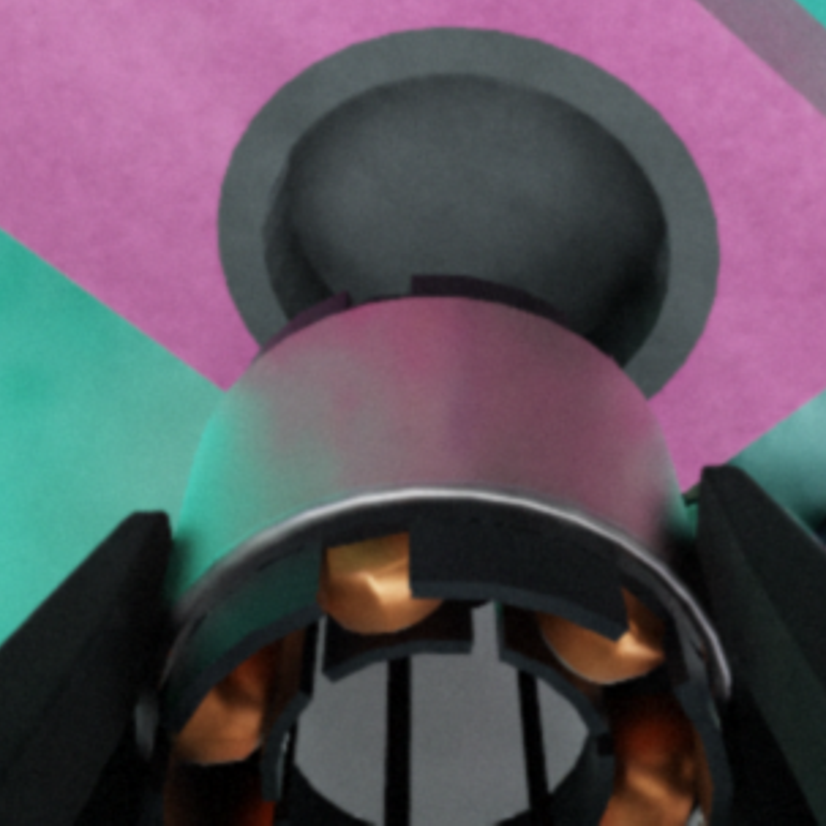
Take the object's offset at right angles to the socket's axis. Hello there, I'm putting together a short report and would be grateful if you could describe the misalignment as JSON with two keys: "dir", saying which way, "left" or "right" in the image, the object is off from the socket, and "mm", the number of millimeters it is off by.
{"dir": "right", "mm": 0.8}
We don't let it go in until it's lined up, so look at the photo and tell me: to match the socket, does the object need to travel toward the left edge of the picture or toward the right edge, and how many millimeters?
Toward the left edge, 0.8 mm
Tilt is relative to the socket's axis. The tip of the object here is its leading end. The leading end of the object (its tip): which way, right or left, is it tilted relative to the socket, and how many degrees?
Left, 7°
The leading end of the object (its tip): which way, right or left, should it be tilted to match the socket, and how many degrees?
Right, 7°
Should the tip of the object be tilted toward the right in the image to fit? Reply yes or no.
yes
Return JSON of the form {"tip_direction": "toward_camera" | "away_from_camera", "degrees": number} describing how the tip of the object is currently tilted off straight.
{"tip_direction": "away_from_camera", "degrees": 7}
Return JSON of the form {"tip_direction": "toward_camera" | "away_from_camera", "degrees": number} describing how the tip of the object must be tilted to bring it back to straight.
{"tip_direction": "toward_camera", "degrees": 7}
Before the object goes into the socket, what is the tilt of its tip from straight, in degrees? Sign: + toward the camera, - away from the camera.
-7°
